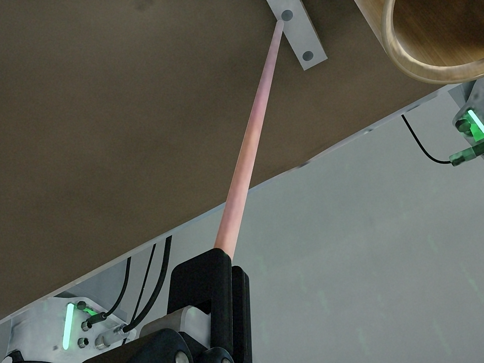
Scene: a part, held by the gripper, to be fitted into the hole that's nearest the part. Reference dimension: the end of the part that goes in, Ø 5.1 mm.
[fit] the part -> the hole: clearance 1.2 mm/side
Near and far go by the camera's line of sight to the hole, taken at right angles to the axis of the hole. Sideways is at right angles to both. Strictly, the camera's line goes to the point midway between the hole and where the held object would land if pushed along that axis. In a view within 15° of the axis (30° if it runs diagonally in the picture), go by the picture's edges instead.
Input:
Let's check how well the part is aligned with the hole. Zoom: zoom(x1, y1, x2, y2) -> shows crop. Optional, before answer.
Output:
zoom(230, 0, 330, 100)
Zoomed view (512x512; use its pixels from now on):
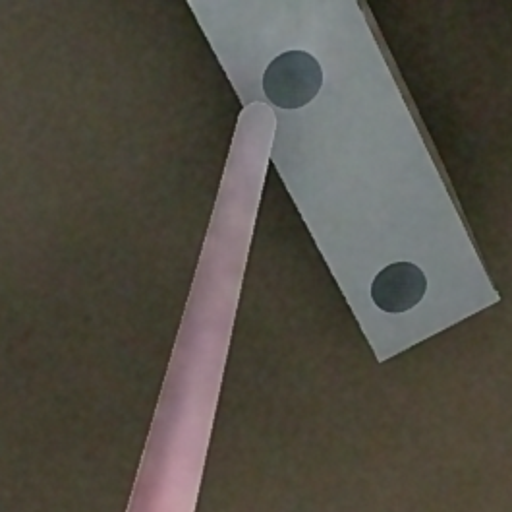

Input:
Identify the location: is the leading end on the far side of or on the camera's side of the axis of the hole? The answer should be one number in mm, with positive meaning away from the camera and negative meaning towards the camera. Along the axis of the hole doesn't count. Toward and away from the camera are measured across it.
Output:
+1.8

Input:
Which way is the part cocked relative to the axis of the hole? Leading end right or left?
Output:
right

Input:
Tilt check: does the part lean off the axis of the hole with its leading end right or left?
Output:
right
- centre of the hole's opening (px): (292, 79)
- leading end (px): (259, 114)
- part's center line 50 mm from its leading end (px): (206, 326)
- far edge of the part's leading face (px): (264, 131)
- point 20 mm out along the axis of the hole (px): (317, 153)
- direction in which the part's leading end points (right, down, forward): [0.18, -0.71, 0.68]
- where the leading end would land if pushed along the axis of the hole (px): (257, 108)
